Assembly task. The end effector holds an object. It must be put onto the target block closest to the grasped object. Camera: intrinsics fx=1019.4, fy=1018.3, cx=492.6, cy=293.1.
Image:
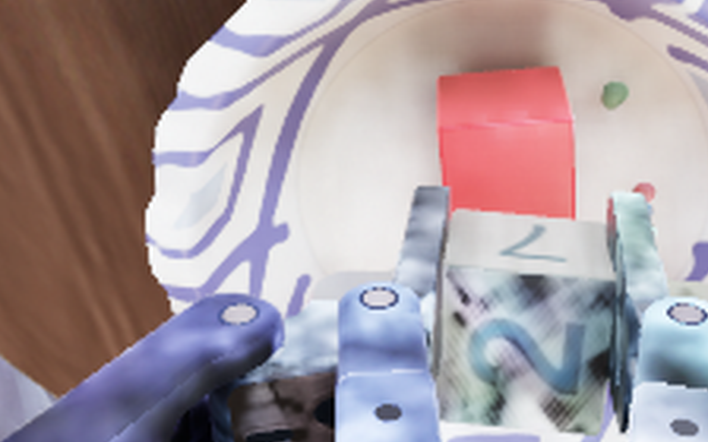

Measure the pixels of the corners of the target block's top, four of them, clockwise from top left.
[435, 127], [575, 116], [579, 351], [458, 360]
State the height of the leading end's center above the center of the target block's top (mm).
23 mm
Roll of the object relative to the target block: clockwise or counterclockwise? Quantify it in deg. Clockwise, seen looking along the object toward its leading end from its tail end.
clockwise, 8°
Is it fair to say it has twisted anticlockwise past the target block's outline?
No
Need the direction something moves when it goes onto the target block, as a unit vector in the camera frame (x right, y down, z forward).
[-0.05, -0.55, 0.83]
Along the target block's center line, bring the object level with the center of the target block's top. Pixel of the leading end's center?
[515, 227]
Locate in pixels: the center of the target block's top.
[512, 247]
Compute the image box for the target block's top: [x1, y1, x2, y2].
[435, 116, 579, 360]
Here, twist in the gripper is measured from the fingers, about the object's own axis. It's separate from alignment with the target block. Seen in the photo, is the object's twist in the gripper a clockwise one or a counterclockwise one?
It's a clockwise twist.
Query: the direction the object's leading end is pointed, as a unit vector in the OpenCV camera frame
[0.03, -0.39, 0.92]
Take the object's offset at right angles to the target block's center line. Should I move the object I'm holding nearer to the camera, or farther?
I should move it farther.
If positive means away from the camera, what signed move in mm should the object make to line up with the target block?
+5 mm
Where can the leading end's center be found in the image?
[524, 286]
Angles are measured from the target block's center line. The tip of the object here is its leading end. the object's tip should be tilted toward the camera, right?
yes
